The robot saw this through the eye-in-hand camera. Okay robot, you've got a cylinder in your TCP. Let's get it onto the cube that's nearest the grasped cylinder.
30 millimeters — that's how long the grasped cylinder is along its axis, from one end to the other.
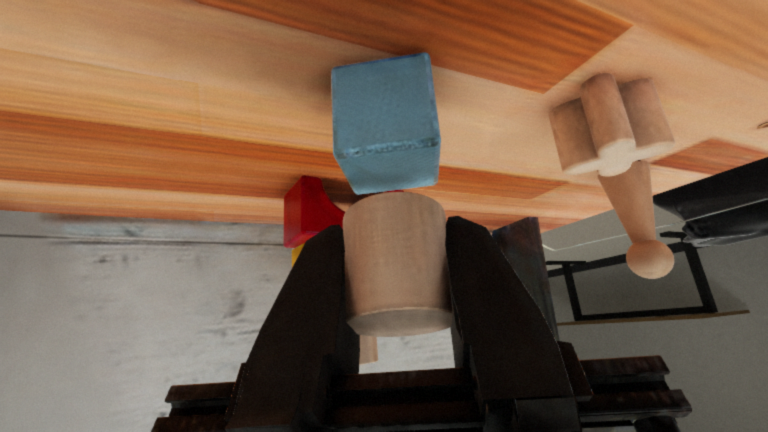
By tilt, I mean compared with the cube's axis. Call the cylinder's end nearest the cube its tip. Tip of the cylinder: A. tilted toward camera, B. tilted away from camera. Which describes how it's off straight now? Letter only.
B
